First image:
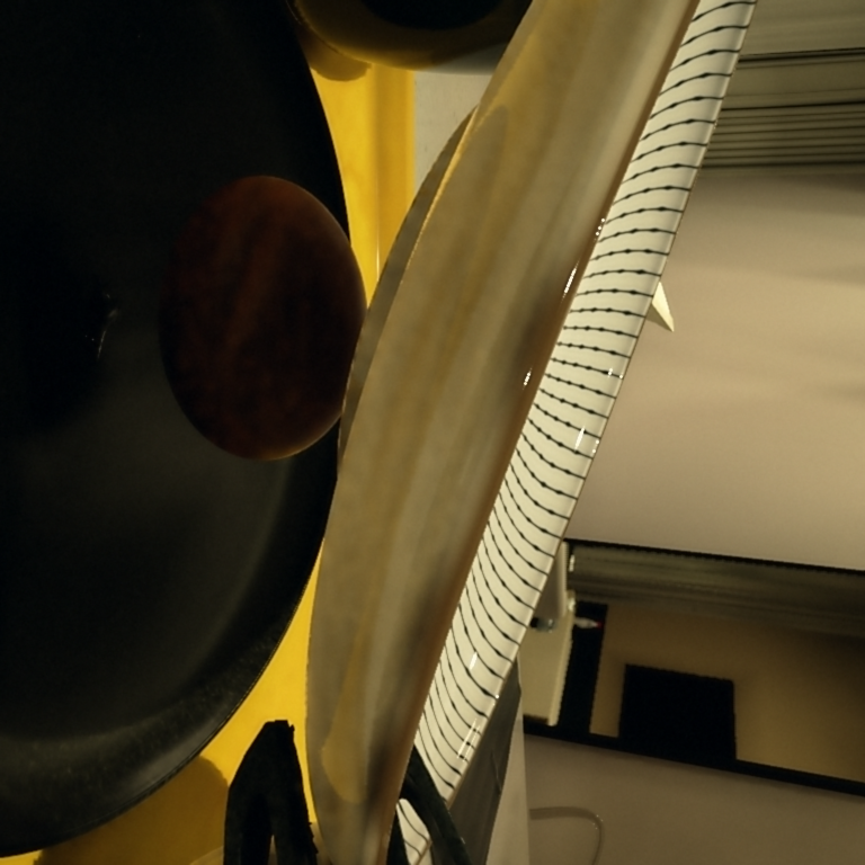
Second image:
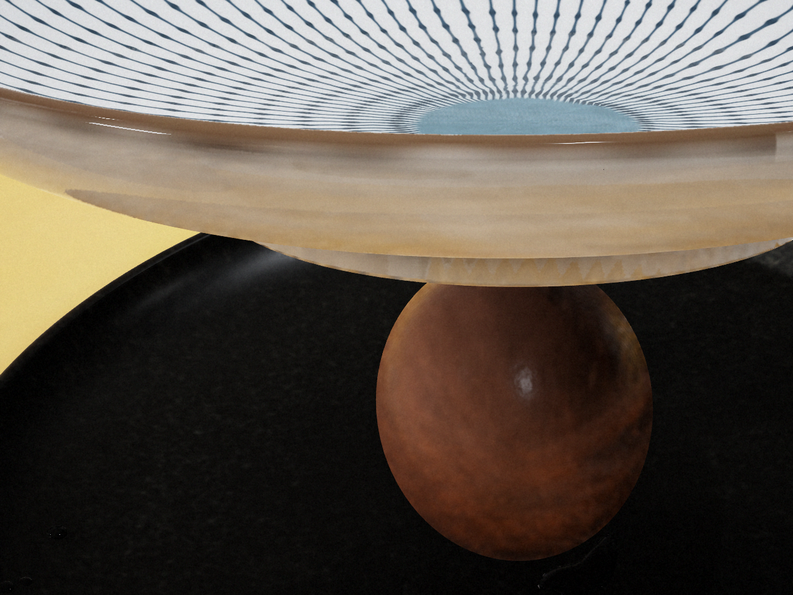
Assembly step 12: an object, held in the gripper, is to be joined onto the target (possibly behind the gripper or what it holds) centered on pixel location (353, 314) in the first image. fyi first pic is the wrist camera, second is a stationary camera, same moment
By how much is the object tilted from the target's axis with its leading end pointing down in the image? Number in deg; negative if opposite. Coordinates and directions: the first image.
-17
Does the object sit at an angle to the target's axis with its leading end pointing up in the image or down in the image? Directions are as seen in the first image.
up
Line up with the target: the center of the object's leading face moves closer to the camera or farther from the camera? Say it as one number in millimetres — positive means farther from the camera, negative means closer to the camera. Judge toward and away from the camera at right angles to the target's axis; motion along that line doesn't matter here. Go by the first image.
2.0
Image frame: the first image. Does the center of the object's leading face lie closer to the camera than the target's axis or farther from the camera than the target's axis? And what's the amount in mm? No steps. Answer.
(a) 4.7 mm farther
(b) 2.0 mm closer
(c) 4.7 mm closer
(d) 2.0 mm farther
b
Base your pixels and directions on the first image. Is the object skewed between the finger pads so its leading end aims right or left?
left
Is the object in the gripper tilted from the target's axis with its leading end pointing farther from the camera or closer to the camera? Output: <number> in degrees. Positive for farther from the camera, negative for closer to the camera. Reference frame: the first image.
0
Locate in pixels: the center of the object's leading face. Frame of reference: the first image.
[447, 321]
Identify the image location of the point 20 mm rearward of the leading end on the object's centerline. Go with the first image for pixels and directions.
[545, 354]
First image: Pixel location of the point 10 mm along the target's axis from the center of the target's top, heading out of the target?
[399, 316]
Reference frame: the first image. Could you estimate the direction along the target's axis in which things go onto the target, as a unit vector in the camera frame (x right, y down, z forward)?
[-0.95, -0.07, 0.29]
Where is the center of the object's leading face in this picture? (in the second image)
[516, 190]
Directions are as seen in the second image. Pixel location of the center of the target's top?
[508, 308]
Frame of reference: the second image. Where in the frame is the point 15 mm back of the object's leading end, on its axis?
[519, 87]
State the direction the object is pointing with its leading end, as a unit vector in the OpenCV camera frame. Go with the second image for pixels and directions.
[0.00, 0.94, 0.34]
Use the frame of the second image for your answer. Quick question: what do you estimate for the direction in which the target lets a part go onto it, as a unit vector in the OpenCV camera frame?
[0.07, 0.81, 0.59]
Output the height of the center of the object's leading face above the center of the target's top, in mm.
20.6
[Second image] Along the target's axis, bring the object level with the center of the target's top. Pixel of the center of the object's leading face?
[522, 307]
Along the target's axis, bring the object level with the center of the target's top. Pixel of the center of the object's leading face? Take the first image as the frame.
[349, 318]
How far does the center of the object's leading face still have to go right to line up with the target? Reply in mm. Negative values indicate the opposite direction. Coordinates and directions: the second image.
-2.1
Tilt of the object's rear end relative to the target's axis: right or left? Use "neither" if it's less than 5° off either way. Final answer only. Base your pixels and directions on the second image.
neither
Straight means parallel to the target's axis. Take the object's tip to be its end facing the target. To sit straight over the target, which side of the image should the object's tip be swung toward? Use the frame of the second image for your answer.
Right
